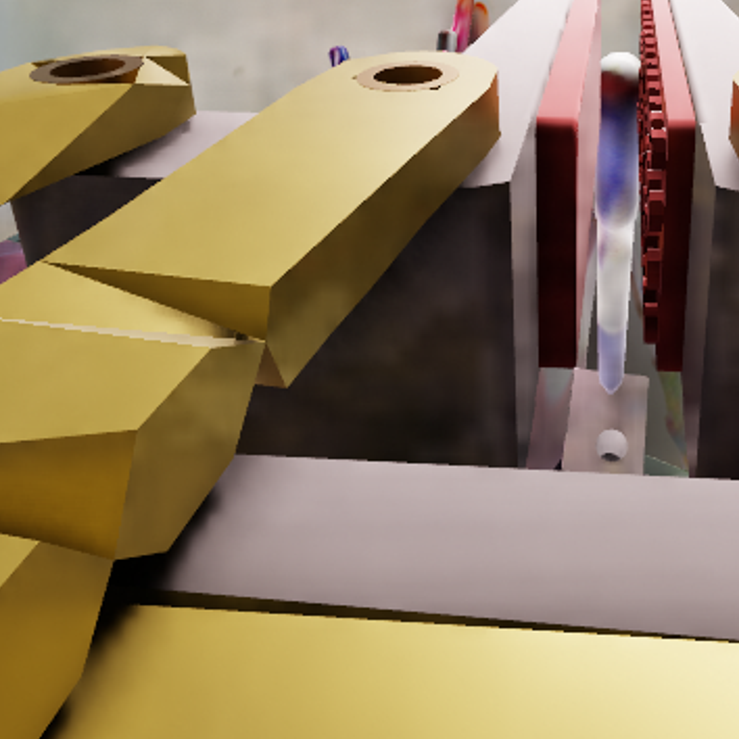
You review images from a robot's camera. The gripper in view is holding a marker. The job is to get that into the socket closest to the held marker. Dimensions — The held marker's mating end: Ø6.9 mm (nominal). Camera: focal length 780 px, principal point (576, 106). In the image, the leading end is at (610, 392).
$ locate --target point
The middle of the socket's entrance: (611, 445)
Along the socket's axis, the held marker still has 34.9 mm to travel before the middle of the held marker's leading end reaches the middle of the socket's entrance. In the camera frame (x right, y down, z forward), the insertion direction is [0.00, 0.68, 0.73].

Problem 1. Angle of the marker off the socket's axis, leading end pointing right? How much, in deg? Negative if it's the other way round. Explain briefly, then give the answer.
Leading end at (610, 392)
50 mm back along its center line: (612, 330)
If it were straight, that would be at (616, 309)
The difference has a component of 2.6 px left
At about 4.04 px/mm, that's 2.6 / 4.04 = 0.6 mm
Its tail end leans asin(0.6 / 50) = 1° that way, so its leading end points right
Answer: 1
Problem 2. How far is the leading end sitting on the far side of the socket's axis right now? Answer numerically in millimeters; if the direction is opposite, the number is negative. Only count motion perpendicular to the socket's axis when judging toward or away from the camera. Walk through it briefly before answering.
Leading end at (610, 392), socket at (611, 445)
Gap along the axis ≈ 34.9 mm
Pushed straight in, it lands at (607, 435)
Its miss has a component of 9.0 px away from the camera
Scale that way ≈ 3.1 px/mm
Offset = 9.0 / 3.1 = 2.9 mm
Answer: 2.9
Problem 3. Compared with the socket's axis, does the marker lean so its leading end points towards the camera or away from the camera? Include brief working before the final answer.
Leading end at (610, 392)
50 mm back along its center line: (612, 330)
If it were straight, that would be at (616, 309)
The difference has a component of 20.5 px towards the camera
At about 3.69 px/mm, that's 20.5 / 3.69 = 5.6 mm
Its tail end leans asin(5.6 / 50) = 6° that way, so its leading end points away from the camera
Answer: Away
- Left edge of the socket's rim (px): (595, 443)
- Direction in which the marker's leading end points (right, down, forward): [0.03, 0.60, 0.80]
